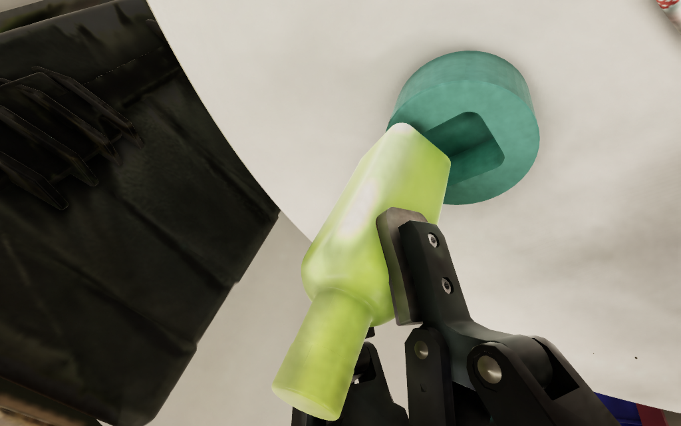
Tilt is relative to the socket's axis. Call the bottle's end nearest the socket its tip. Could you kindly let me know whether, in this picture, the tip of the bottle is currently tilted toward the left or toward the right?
The tip is tilted toward the right.
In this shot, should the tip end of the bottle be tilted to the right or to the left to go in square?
It should be tilted to the left.
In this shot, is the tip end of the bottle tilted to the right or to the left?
It's tilted to the right.
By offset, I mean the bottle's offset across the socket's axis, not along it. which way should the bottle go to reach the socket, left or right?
right
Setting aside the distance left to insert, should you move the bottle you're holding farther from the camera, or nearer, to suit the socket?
Nearer
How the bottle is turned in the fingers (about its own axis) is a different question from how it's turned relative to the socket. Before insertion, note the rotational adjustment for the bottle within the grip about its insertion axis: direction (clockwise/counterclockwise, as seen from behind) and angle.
Clockwise, 4.2°
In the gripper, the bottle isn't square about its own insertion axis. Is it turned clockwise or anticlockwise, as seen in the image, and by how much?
anticlockwise, 4.2°
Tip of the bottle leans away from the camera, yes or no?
Yes
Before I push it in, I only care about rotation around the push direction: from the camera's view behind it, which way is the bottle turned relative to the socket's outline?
Counterclockwise
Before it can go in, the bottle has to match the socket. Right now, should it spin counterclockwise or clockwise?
clockwise
